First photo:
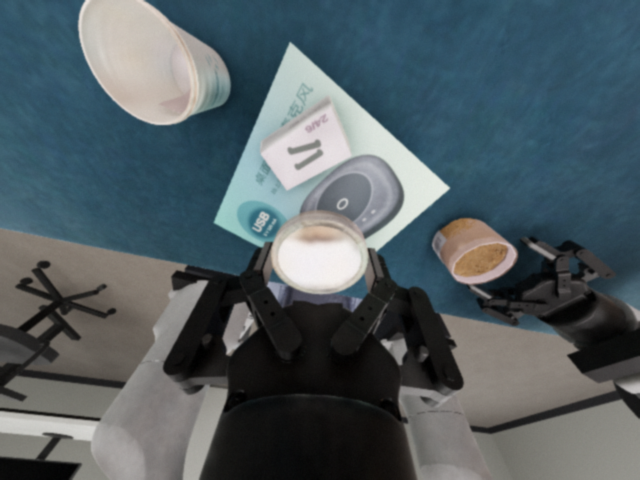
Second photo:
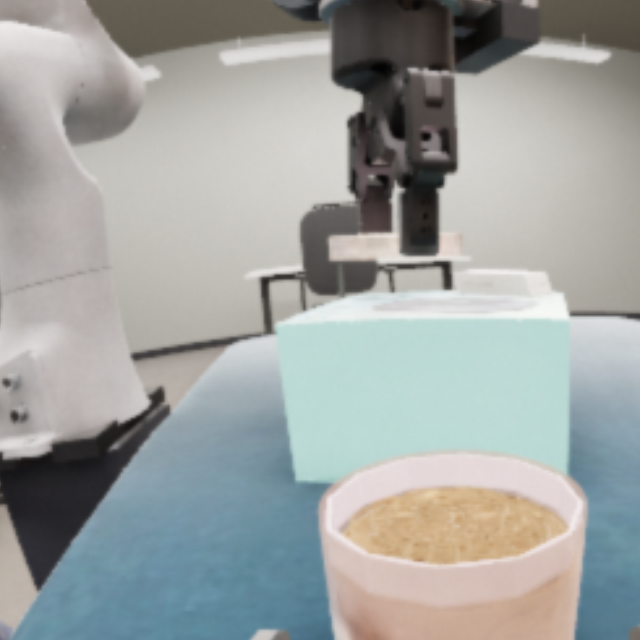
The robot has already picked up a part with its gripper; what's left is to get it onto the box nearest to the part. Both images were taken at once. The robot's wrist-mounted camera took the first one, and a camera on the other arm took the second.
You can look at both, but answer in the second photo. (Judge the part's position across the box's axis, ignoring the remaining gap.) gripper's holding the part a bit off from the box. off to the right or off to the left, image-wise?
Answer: to the left

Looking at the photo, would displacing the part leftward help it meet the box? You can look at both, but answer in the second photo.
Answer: No

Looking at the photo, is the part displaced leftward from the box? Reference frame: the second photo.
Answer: Yes

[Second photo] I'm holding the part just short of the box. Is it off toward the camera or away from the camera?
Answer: It's off toward the camera.
